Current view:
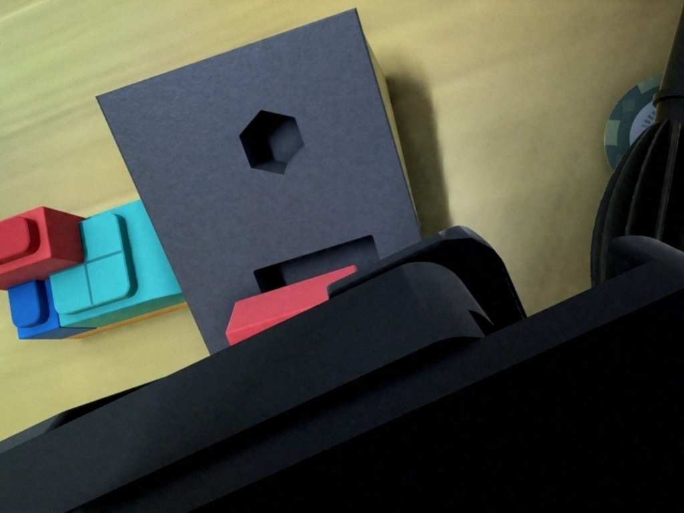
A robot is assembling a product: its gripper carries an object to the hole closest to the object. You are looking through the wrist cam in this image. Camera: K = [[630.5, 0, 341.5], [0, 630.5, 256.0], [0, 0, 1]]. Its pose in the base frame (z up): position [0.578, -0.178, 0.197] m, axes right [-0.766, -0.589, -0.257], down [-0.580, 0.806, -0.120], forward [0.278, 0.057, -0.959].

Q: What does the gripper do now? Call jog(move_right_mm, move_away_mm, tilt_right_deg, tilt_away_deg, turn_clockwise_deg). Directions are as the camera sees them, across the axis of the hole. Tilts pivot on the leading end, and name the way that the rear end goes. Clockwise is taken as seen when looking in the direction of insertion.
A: jog(3.9, -5.1, -1, 4, 0)

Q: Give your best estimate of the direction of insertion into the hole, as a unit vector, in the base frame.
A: [0.47, -0.21, -0.85]

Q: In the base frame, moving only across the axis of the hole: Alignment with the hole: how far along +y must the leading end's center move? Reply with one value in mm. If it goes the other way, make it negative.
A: -6.2

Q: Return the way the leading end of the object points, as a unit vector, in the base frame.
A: [0.47, -0.14, -0.87]

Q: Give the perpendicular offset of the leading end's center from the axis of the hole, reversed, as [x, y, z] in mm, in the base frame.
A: [-1.1, -6.2, 1.0]

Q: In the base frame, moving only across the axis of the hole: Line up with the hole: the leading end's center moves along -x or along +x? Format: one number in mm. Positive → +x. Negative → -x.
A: -1.1
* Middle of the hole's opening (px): (321, 280)
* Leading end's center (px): (304, 311)
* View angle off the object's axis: 21°
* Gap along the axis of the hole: 8.3 mm
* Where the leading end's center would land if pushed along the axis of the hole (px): (305, 297)
